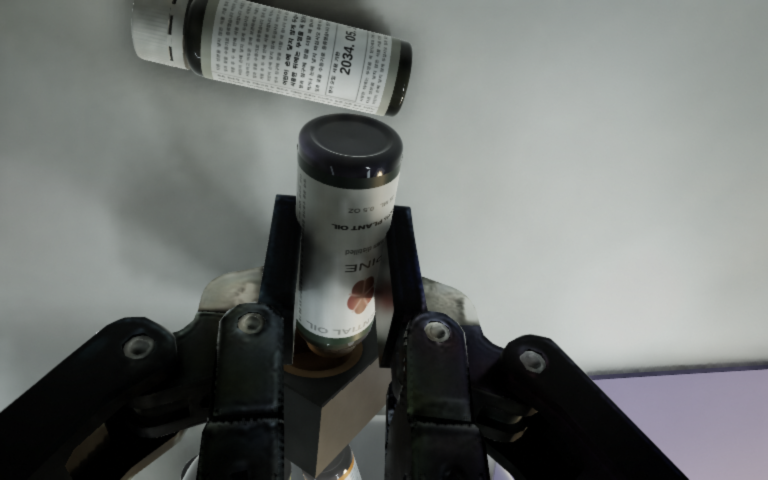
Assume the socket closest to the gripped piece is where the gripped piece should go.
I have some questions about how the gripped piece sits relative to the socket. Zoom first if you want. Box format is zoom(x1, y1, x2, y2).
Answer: zoom(90, 40, 500, 450)
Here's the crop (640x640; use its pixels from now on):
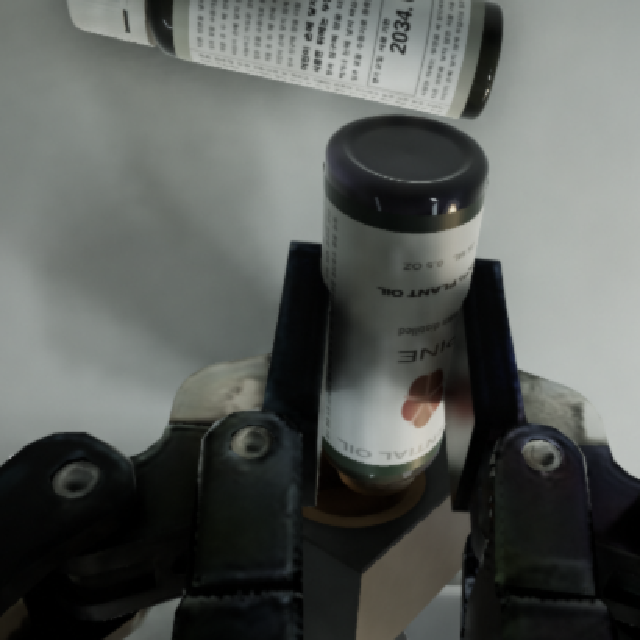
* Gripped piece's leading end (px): (377, 463)
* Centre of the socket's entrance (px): (350, 475)
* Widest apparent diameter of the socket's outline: 123 px
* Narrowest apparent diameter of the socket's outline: 76 px
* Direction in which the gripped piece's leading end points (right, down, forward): [-0.13, 0.76, 0.63]
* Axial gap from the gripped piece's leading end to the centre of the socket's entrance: 3.5 mm
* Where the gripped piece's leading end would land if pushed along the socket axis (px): (375, 477)
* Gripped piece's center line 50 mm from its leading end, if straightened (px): (399, 226)
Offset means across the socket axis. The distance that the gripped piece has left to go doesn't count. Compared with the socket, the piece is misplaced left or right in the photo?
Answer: Right
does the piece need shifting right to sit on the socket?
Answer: no
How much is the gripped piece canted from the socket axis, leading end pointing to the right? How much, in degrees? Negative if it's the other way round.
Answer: 0
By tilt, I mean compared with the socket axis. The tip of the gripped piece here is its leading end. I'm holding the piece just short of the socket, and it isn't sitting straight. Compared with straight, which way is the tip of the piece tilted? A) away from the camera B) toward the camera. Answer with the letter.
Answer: A
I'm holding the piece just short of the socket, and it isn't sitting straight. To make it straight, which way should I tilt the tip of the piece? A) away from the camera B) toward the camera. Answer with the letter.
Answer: B
